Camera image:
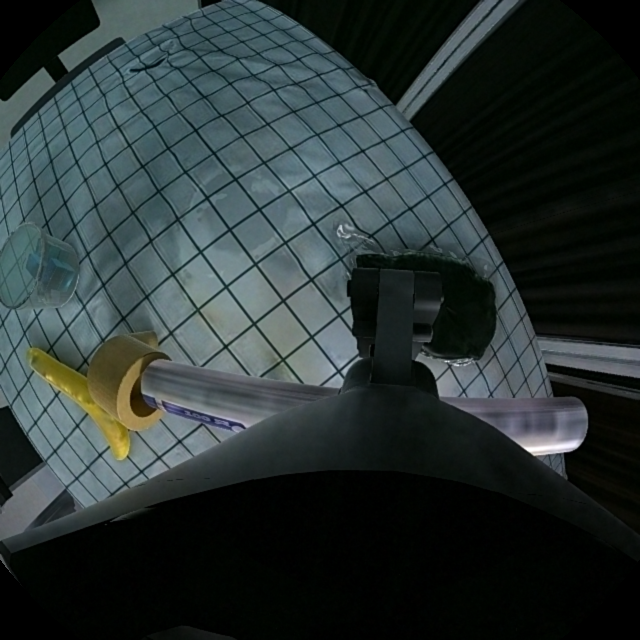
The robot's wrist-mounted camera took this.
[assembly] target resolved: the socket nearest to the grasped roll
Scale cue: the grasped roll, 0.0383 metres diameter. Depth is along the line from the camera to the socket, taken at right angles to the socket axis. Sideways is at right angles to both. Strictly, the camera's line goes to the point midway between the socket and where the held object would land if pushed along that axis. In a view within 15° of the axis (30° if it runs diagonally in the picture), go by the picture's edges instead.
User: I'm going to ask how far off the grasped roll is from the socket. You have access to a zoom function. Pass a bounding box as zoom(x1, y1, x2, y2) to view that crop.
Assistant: zoom(70, 280, 300, 510)
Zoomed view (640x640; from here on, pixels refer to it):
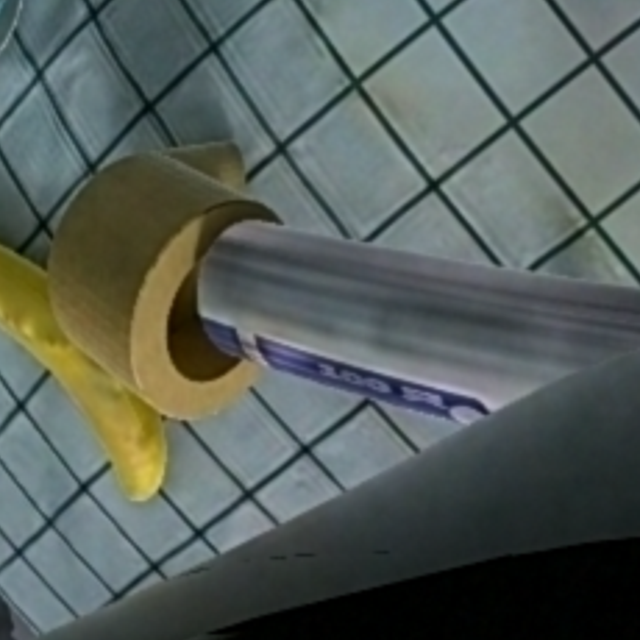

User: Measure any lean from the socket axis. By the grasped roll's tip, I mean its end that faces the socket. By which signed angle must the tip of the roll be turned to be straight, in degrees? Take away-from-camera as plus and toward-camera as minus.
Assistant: -7°

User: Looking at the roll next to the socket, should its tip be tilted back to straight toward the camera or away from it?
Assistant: Its tip should be tilted back toward the camera.

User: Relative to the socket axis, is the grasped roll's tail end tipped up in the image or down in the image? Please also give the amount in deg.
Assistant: 10° up

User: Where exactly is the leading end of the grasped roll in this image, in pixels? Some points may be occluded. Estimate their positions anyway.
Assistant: (240, 286)

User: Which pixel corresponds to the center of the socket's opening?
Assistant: (221, 314)

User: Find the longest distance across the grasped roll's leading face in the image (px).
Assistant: 129

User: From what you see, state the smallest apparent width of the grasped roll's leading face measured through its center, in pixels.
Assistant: 87

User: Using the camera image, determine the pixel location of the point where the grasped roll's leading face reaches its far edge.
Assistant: (278, 307)

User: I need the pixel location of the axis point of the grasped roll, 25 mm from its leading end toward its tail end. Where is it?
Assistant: (305, 304)

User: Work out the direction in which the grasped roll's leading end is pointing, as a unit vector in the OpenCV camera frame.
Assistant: [-0.98, -0.07, 0.21]

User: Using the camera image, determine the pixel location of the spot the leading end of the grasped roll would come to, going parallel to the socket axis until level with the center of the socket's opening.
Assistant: (231, 281)

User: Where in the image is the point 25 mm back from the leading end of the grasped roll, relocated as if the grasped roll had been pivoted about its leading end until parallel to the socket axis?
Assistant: (305, 322)
